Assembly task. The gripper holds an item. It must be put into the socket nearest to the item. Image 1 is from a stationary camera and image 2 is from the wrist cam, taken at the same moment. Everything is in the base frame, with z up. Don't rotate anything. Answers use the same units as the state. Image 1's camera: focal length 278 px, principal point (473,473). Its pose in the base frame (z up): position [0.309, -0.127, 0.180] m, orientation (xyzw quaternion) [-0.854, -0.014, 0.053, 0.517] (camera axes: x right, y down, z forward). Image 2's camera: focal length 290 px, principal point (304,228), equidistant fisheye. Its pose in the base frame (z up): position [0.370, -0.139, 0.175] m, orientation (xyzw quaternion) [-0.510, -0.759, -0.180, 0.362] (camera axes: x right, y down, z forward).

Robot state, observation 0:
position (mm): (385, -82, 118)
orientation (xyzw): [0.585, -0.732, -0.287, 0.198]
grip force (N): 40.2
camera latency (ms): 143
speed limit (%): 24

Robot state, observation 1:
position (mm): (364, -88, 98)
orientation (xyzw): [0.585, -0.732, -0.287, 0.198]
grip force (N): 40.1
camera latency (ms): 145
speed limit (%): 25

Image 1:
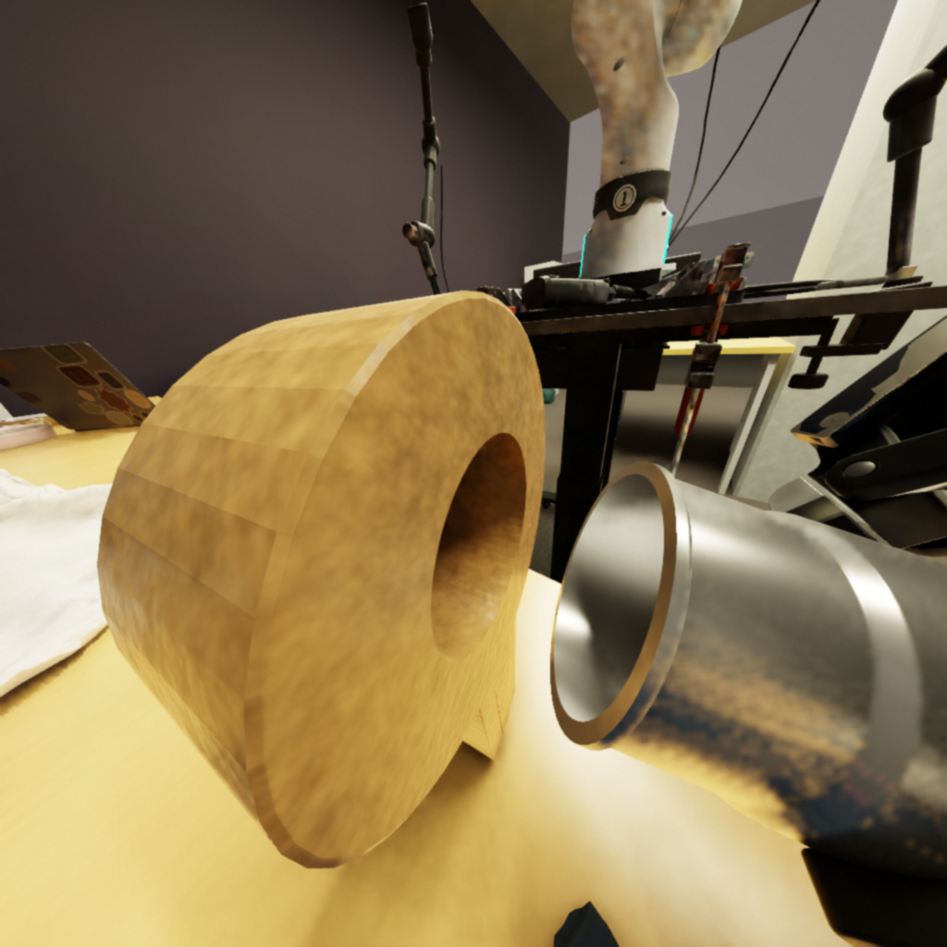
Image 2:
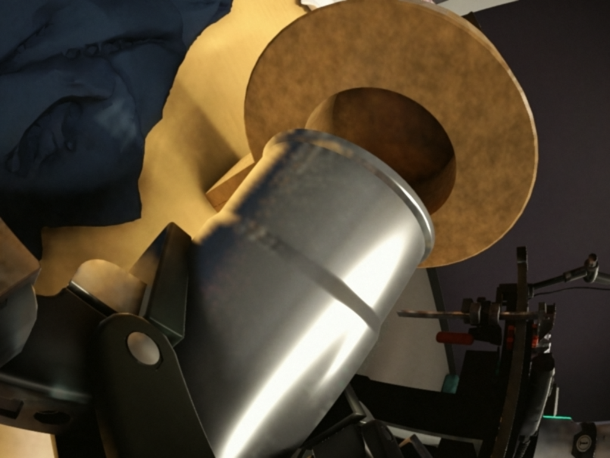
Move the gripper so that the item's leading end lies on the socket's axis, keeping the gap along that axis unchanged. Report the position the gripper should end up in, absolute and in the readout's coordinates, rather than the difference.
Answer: (365, -86, 100)
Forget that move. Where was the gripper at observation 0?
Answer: (385, -82, 118)
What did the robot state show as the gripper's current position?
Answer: (364, -88, 98)
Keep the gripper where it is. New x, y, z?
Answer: (364, -88, 98)
